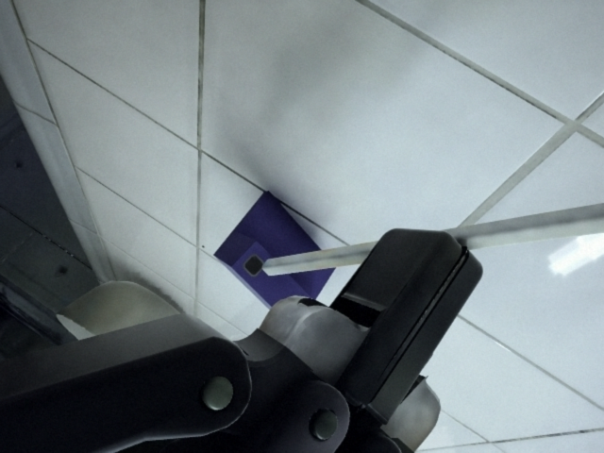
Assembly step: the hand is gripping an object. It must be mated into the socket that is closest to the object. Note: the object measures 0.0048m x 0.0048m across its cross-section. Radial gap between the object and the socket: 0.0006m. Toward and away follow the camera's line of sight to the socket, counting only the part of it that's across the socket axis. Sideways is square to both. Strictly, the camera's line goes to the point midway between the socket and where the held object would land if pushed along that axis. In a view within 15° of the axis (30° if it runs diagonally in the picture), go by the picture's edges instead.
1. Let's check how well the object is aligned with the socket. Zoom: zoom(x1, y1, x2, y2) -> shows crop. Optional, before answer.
zoom(220, 220, 320, 320)
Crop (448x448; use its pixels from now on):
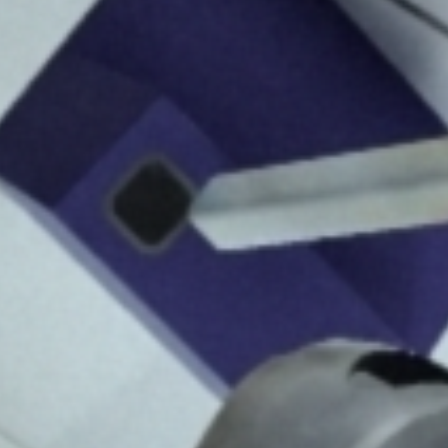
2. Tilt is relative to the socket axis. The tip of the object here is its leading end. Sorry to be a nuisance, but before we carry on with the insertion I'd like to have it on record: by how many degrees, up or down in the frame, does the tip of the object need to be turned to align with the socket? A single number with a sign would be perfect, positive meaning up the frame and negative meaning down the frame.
+16°
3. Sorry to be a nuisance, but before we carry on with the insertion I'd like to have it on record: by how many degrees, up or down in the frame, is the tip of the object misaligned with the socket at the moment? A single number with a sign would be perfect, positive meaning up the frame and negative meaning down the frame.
-16°
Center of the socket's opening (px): (153, 203)
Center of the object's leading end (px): (221, 212)
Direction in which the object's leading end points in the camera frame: [-0.52, 0.14, 0.84]
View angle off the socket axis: 22°
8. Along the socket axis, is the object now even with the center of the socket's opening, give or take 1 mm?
No
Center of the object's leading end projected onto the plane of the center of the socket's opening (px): (155, 176)
